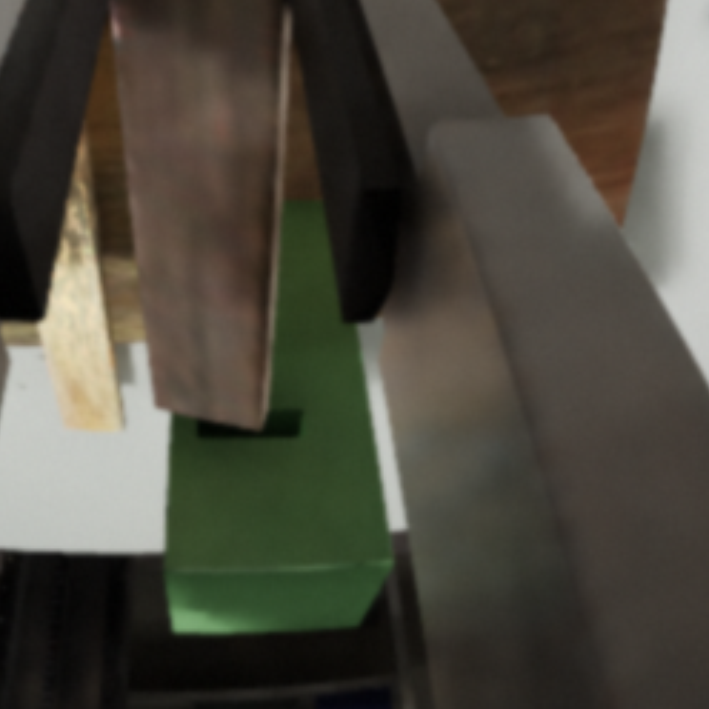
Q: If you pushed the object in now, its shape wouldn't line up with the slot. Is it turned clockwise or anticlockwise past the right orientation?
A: It's turned clockwise past it.
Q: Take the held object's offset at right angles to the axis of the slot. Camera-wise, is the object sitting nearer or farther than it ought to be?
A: nearer
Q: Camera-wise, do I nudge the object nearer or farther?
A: farther
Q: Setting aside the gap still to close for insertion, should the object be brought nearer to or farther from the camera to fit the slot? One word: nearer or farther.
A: farther
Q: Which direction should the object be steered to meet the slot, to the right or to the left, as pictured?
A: It should be steered to the right.
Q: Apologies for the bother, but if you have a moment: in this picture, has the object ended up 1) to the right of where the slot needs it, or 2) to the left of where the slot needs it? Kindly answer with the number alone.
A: 2
